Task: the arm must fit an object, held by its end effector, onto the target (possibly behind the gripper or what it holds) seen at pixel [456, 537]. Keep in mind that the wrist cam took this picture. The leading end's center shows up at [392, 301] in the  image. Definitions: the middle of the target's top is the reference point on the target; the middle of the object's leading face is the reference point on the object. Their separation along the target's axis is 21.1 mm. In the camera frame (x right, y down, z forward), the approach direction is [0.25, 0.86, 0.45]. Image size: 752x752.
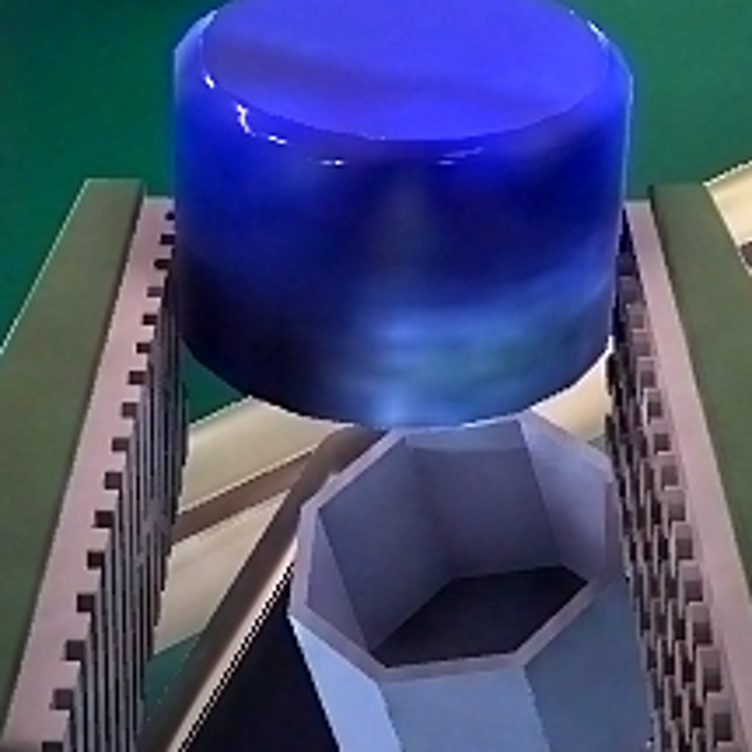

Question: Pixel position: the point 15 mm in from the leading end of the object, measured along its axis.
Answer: [399, 126]

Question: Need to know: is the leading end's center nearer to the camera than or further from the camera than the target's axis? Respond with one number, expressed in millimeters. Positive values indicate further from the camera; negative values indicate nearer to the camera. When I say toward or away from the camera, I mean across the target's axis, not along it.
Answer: 4

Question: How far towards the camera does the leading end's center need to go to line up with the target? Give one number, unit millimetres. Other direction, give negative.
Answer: 4

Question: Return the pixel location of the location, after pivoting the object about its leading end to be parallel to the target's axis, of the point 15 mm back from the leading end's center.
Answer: [343, 149]

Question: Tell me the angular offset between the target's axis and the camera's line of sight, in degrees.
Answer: 45.1

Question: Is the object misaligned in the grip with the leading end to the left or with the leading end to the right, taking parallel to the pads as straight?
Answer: left

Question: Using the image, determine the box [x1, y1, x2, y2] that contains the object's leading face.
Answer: [172, 194, 613, 428]

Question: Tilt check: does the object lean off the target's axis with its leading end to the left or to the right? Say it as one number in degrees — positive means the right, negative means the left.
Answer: -17.7

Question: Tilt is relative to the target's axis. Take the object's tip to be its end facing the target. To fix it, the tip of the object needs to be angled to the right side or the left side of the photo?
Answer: It needs to be angled to the right side.

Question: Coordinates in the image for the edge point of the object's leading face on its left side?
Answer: [170, 314]

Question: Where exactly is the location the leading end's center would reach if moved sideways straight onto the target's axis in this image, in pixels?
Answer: [392, 340]

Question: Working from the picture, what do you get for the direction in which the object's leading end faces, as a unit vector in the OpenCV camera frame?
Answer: [-0.03, 0.95, 0.31]

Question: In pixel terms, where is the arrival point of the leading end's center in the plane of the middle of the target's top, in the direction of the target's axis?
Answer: [455, 496]

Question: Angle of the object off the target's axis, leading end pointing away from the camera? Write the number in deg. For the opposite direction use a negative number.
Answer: -6.6

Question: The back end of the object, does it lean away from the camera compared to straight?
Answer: Yes
